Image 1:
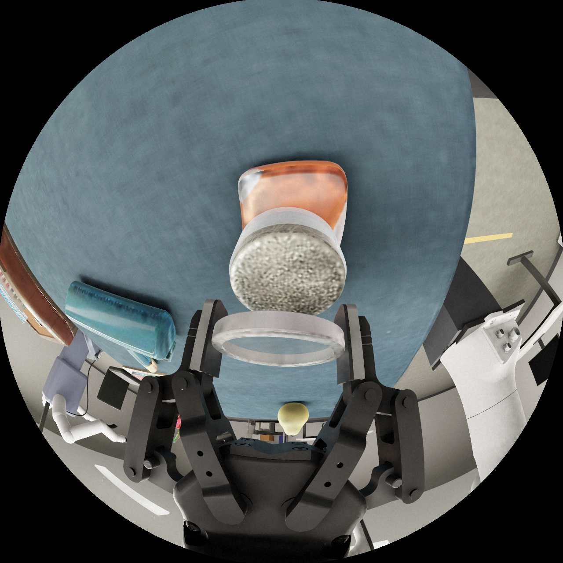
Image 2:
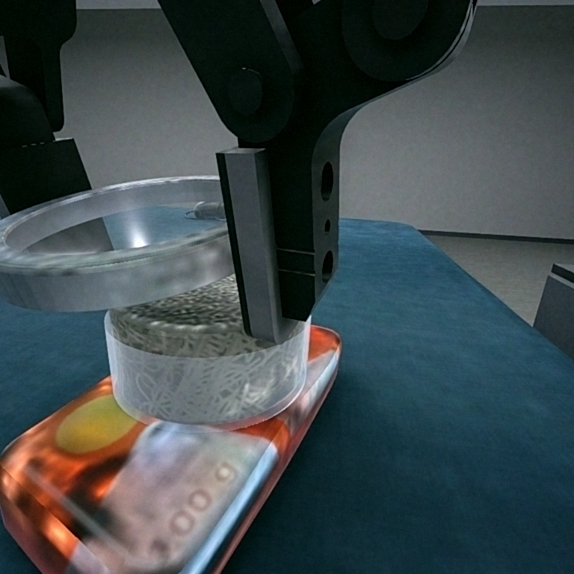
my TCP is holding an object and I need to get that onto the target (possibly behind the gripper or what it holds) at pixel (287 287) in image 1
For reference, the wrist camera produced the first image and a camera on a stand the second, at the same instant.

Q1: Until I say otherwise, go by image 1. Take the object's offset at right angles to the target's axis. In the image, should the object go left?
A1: No
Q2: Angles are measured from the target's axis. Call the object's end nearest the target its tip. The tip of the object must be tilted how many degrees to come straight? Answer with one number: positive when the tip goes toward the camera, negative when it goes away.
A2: -13°
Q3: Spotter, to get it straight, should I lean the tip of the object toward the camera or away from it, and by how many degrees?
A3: Away from the camera, 13°
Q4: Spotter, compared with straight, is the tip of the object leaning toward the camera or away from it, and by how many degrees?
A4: Toward the camera, 13°
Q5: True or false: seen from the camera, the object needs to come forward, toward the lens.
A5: True
